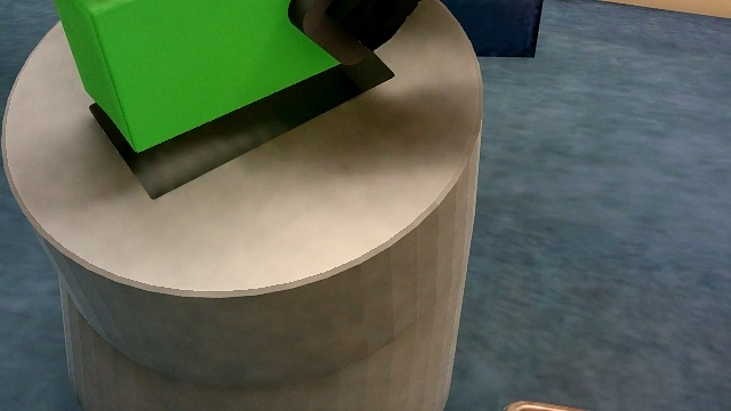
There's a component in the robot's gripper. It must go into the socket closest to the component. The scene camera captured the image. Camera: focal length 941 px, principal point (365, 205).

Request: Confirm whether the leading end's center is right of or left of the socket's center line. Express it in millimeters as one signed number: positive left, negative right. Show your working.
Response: Leading end at (230, 71), socket at (242, 90)
Gap along the axis ≈ 6.1 mm
Pushed straight in, it lands at (234, 89)
Its miss has a component of 8.1 px left
Scale that way ≈ 4.08 px/mm
Offset = 8.1 / 4.08 = 2.0 mm
Answer: +2.0

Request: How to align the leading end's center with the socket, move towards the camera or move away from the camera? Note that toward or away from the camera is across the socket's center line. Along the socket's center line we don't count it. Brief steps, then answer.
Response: Leading end at (230, 71), socket at (242, 90)
Gap along the axis ≈ 6.1 mm
Pushed straight in, it lands at (234, 89)
Its miss has a component of 3.5 px away from the camera
Scale that way ≈ 2.9 px/mm
Offset = 3.5 / 2.9 = 1.2 mm
Answer: Towards

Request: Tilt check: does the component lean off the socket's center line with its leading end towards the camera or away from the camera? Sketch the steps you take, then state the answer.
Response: Leading end at (230, 71)
10 mm back along its center line: (222, 36)
If it were straight, that would be at (223, 40)
The difference has a component of 5.3 px away from the camera
At about 2.92 px/mm, that's 5.3 / 2.92 = 1.8 mm
Its back end leans asin(1.8 / 10) = 10° that way, so its leading end points towards the camera
Answer: Towards

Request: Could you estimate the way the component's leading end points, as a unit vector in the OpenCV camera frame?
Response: [0.09, 0.73, 0.68]

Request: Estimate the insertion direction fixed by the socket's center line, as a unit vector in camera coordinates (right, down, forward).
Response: [0.05, 0.60, 0.80]
